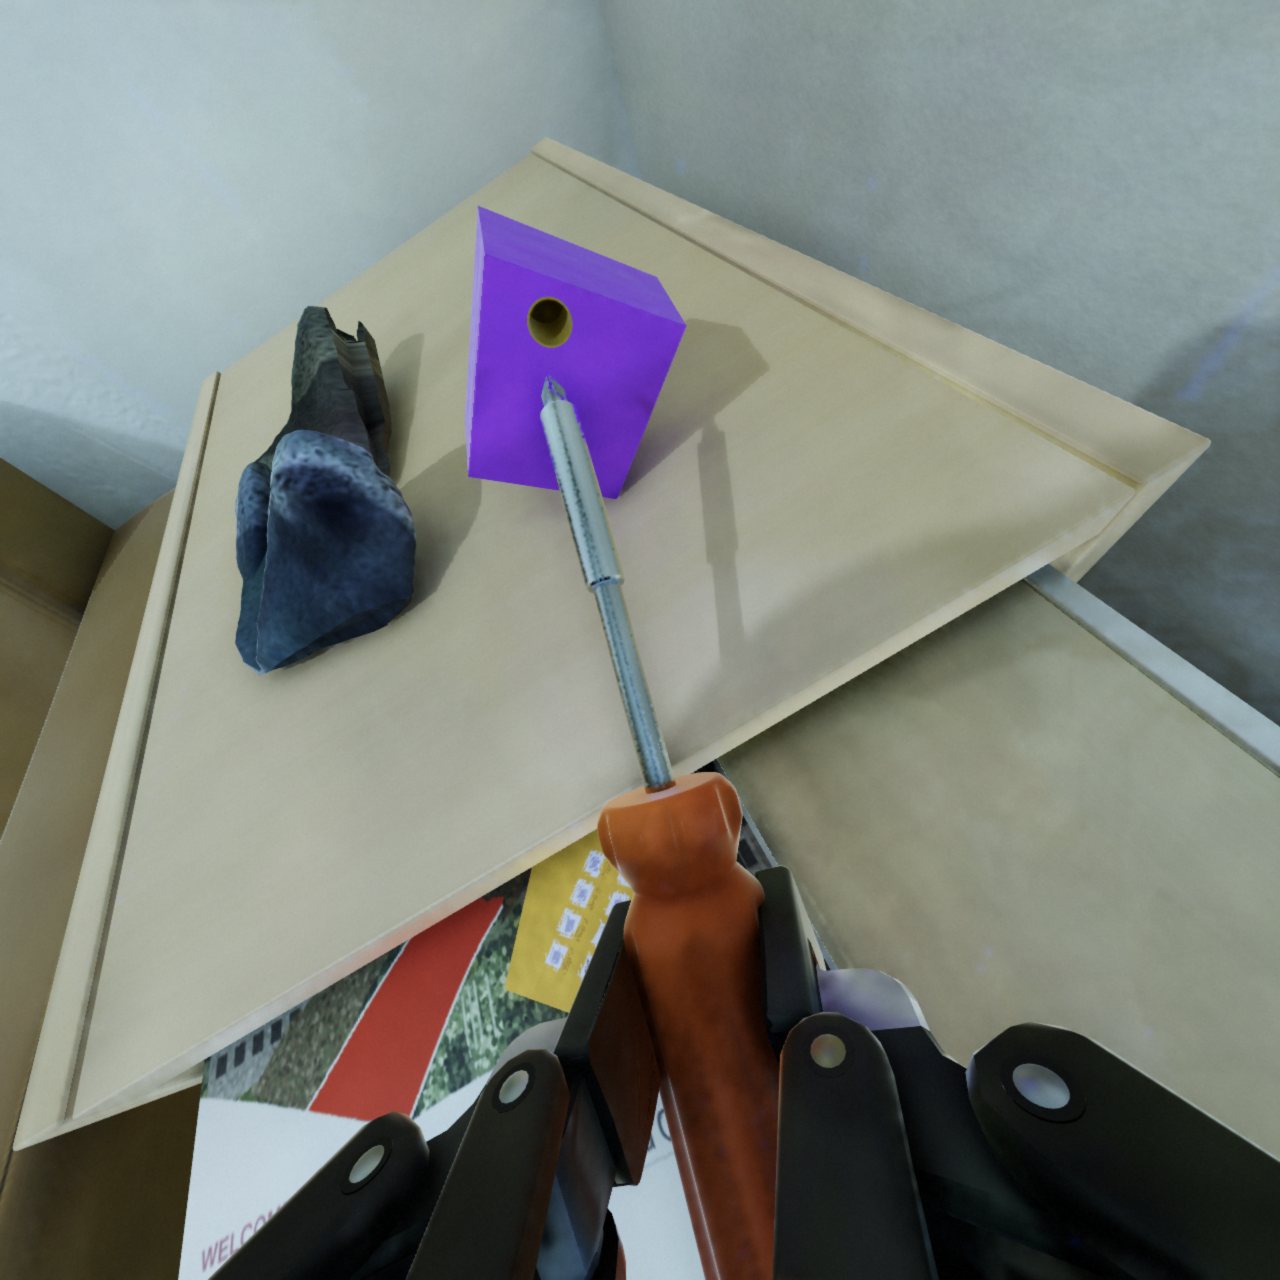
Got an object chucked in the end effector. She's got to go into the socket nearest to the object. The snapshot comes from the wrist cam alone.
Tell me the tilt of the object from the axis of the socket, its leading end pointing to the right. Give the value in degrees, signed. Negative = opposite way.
-1
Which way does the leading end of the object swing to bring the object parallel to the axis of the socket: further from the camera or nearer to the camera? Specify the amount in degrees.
19° further
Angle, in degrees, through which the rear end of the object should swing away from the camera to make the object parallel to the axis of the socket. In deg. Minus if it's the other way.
-19
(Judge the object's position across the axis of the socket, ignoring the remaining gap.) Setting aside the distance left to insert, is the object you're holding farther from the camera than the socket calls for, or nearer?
Farther
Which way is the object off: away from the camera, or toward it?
away
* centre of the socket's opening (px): [550, 323]
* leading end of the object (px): [547, 376]
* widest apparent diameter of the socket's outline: 46 px
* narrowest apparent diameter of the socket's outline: 40 px
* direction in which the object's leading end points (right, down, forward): [-0.27, -0.94, 0.19]
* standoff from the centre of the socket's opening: 18 mm
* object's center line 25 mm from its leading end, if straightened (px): [562, 435]
